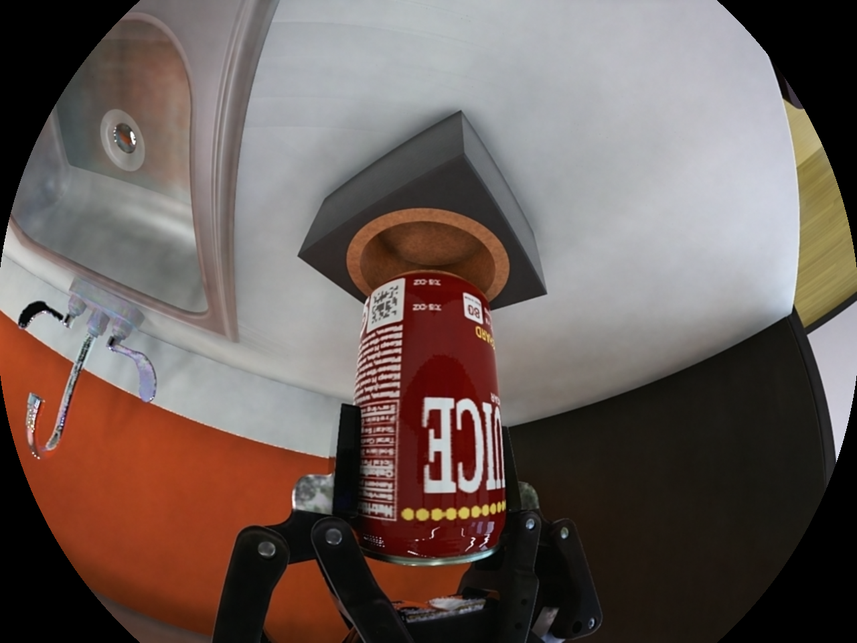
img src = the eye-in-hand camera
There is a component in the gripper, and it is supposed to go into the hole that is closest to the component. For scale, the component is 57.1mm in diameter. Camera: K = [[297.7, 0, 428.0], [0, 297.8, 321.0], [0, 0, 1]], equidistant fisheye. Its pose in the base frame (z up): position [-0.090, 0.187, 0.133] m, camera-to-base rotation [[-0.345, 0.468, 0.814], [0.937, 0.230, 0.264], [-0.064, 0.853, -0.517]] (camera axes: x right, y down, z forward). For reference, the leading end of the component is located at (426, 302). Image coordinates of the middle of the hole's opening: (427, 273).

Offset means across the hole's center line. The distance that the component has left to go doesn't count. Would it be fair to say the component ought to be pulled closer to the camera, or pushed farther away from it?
pulled
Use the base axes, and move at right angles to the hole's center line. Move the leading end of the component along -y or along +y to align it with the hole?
-y
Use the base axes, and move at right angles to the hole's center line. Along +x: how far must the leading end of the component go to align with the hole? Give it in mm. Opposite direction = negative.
-16.3
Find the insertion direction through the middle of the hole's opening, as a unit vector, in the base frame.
[0.00, 0.00, -1.00]
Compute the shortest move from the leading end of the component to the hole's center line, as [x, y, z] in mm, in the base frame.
[-16.3, -6.1, 0.0]
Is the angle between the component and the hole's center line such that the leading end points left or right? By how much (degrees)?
Left, 4 degrees
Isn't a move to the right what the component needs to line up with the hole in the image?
No
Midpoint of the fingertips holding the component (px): (423, 417)
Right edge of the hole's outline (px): (493, 280)
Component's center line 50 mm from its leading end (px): (426, 408)
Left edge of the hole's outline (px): (360, 268)
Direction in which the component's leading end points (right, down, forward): [0.00, -0.86, 0.50]
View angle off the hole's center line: 50 degrees
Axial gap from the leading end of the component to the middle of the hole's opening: 2.7 mm
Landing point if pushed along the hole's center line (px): (427, 297)
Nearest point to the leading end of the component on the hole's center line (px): (426, 278)
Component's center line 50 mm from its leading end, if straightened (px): (418, 408)
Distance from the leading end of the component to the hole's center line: 17.4 mm
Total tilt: 4 degrees
